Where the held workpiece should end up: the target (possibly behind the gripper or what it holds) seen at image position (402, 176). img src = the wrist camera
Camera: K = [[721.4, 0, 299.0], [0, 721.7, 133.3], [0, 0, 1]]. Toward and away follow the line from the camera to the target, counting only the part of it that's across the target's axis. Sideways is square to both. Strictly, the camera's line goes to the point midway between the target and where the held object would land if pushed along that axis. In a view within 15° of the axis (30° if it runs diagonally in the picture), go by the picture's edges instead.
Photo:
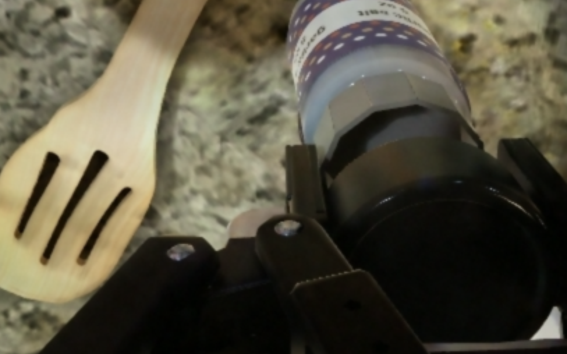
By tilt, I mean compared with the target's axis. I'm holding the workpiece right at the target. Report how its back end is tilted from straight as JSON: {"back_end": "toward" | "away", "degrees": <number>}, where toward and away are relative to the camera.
{"back_end": "toward", "degrees": 2.9}

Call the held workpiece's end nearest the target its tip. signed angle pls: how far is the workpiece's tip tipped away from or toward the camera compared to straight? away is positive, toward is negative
+2.9°

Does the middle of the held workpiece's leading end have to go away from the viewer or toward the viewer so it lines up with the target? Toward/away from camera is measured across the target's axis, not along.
Toward

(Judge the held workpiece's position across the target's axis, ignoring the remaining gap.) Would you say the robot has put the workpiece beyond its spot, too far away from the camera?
Yes

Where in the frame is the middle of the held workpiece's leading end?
(419, 229)

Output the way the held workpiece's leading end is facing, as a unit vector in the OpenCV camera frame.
[-0.04, -0.39, 0.92]

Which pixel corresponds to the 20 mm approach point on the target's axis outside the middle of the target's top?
(420, 224)

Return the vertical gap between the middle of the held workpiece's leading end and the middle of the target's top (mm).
17 mm

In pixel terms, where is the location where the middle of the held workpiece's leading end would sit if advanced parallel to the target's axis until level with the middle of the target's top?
(404, 188)

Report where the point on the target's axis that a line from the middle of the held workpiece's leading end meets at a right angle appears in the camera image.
(417, 216)

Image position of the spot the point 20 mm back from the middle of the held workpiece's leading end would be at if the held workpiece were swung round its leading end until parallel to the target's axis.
(441, 289)
